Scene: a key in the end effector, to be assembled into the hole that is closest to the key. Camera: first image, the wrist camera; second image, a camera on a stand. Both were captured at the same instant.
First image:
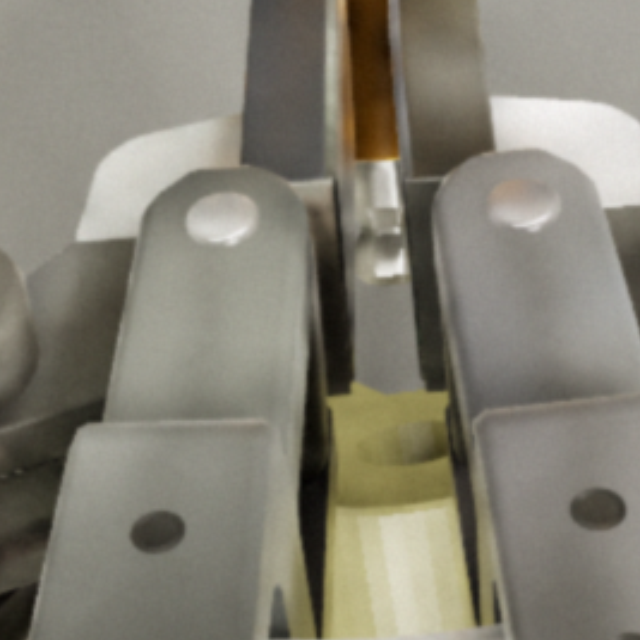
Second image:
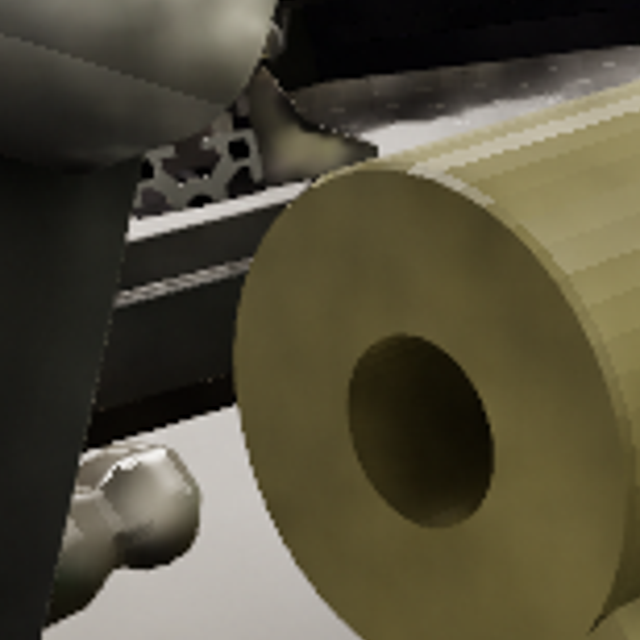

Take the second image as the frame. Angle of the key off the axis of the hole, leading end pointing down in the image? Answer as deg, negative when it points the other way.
-4
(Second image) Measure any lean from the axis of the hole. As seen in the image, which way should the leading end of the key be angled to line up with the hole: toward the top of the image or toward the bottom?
bottom
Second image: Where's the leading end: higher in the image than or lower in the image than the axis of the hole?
Higher
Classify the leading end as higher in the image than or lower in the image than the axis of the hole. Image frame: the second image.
Higher
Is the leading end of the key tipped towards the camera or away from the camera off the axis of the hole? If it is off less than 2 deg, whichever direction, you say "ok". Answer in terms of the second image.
Towards
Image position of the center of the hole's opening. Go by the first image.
(412, 442)
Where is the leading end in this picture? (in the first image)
(390, 281)
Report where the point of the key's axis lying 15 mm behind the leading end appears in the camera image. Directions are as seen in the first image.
(377, 115)
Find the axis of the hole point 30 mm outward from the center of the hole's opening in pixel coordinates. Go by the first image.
(361, 125)
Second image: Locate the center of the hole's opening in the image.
(418, 432)
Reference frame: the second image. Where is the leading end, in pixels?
(173, 487)
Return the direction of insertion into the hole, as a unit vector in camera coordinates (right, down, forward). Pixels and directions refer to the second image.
[0.59, -0.20, 0.78]
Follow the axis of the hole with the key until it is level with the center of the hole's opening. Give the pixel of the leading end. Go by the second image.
(405, 395)
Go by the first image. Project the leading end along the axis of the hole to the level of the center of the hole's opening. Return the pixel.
(418, 450)
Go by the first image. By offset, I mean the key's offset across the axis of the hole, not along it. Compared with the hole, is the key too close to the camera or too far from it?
Too close
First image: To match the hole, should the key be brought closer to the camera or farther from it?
Farther
